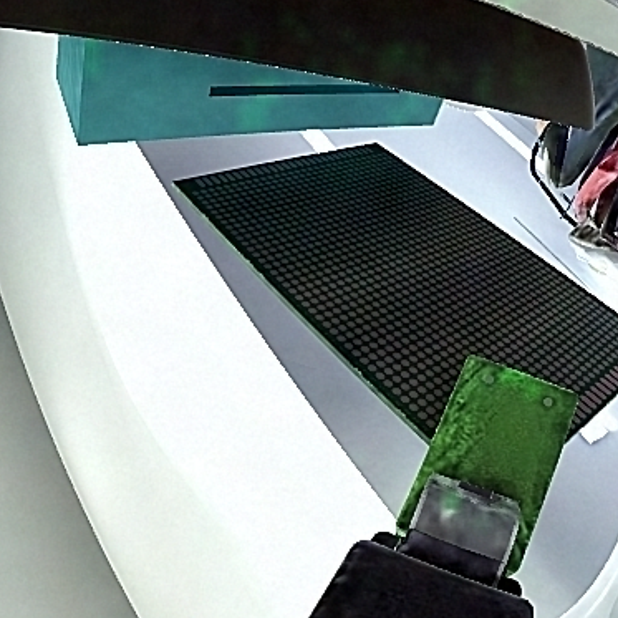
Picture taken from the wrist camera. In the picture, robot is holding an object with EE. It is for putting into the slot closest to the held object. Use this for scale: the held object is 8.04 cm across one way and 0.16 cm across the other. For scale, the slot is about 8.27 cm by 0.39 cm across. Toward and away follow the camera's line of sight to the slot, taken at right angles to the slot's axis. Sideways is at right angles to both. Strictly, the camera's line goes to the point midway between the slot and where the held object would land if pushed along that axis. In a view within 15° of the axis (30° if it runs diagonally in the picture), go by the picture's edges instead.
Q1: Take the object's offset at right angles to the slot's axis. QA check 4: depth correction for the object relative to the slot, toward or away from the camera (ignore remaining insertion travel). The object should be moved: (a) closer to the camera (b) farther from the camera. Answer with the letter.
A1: b
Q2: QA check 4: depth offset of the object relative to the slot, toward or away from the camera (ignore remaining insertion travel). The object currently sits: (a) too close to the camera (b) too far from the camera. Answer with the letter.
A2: a
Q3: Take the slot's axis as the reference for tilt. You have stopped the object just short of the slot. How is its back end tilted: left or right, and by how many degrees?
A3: Right, 10°
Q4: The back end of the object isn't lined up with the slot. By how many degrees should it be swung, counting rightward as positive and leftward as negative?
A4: -10°
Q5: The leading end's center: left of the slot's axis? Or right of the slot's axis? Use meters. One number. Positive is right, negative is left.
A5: -0.0231
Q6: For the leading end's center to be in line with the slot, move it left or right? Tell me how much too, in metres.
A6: right, 0.0231 m
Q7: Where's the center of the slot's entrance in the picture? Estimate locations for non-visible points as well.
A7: [313, 89]
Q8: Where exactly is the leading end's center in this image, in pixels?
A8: [285, 161]
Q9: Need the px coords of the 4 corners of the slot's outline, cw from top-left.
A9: [210, 86], [401, 85], [398, 93], [208, 96]
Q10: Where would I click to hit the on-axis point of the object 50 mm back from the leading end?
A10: [392, 247]
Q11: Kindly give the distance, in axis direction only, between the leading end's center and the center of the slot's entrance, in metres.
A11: 0.0358 m
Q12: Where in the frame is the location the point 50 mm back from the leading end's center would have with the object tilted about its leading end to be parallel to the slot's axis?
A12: [365, 267]
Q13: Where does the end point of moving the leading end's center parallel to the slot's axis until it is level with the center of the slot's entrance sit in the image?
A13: [242, 104]
